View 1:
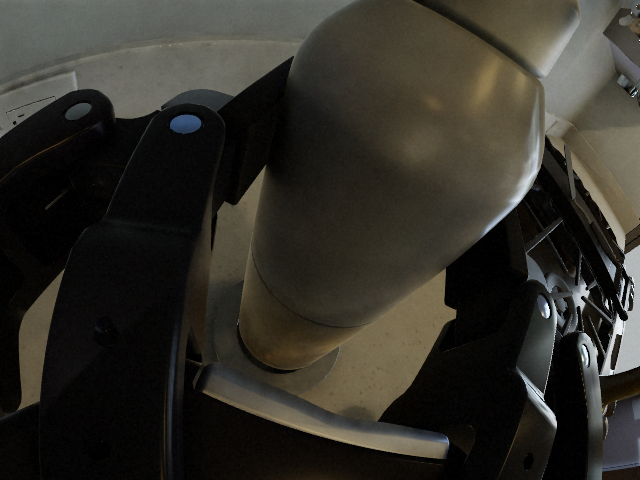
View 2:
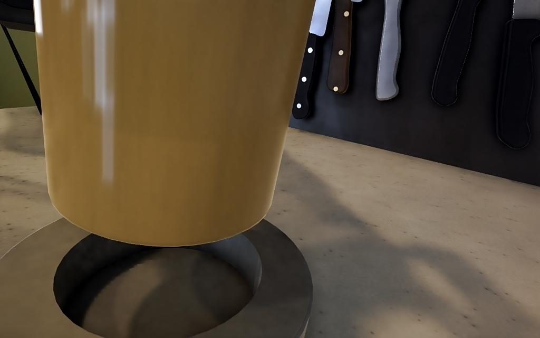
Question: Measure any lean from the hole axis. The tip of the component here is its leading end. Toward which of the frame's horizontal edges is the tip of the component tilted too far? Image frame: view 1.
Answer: Toward the bottom edge
